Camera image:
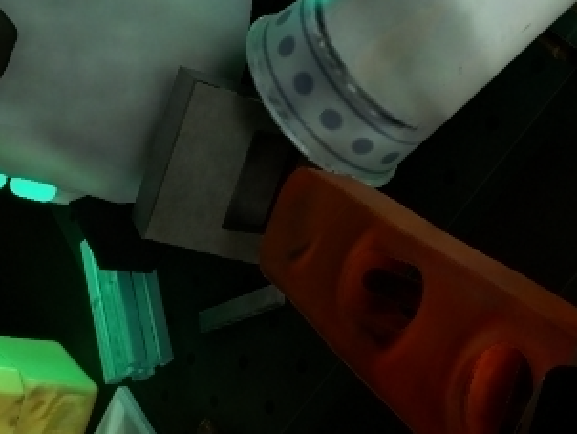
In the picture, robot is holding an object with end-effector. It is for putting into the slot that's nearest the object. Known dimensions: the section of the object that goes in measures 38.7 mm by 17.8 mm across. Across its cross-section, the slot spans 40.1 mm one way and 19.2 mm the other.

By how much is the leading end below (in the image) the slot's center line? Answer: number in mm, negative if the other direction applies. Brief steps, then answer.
Leading end at [295, 216], slot at [263, 184]
Gap along the axis ≈ 37.6 mm
Pushed straight in, it lands at [263, 183]
Its miss has a component of 0.3 px up in the image
Scale that way ≈ 2.66 px/mm
Offset = 0.3 / 2.66 = 0.1 mm
Answer: -0.1

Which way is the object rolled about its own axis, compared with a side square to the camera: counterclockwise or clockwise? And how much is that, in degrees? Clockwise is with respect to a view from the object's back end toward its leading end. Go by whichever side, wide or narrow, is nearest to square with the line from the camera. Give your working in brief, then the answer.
Across its leading end, its midline runs from [281, 252] to [310, 179]
Square to the camera, that would run from [270, 247] to [320, 185]
So it's rolled about 20° counterclockwise
Answer: 20° counterclockwise

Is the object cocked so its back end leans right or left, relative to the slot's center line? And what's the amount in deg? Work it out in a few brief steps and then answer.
Leading end at [295, 216]
50 mm back along its center line: [362, 269]
If it were straight, that would be at [351, 271]
The difference has a component of 11.8 px right
At about 3.39 px/mm, that's 11.8 / 3.39 = 3.5 mm
Its back end leans asin(3.5 / 50) = 4° that way, so its leading end points left
Answer: 4° right
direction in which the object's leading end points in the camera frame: [-0.49, -0.33, 0.80]
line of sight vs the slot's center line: 23°
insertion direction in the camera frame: [-0.43, -0.34, 0.83]
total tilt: 4°
